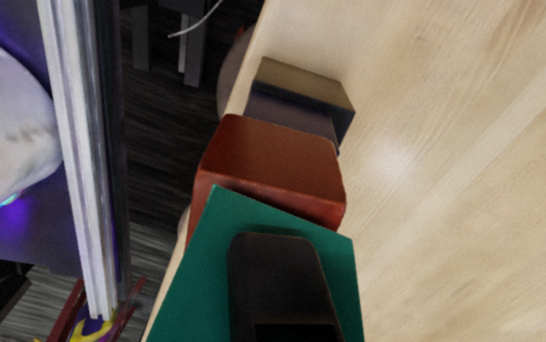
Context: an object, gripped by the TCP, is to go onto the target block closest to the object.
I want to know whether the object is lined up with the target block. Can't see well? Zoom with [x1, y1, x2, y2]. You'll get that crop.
[120, 52, 410, 342]
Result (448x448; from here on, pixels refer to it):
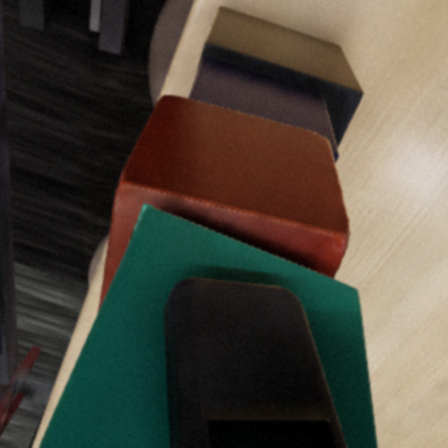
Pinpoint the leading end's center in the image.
(211, 313)
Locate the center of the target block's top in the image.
(211, 294)
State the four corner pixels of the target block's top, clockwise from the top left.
(114, 179), (356, 238), (283, 380), (92, 340)
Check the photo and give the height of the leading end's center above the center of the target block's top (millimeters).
7.6
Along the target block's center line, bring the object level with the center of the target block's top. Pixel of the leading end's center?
(215, 287)
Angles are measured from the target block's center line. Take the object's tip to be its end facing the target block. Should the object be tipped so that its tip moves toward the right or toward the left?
Its tip should move toward the left.
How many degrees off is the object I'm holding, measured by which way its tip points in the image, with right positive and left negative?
4°
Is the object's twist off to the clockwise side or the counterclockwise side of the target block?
clockwise
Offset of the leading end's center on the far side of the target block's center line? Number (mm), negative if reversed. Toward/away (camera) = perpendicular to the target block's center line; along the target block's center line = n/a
-2.5
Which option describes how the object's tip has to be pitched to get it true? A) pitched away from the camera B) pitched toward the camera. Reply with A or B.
A
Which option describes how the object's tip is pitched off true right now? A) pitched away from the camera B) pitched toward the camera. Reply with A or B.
B
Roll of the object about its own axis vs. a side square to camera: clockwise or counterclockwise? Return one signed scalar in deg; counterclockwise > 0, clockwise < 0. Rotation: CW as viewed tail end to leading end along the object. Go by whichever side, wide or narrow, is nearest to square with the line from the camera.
-13
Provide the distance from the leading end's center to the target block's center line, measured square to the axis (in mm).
2.6
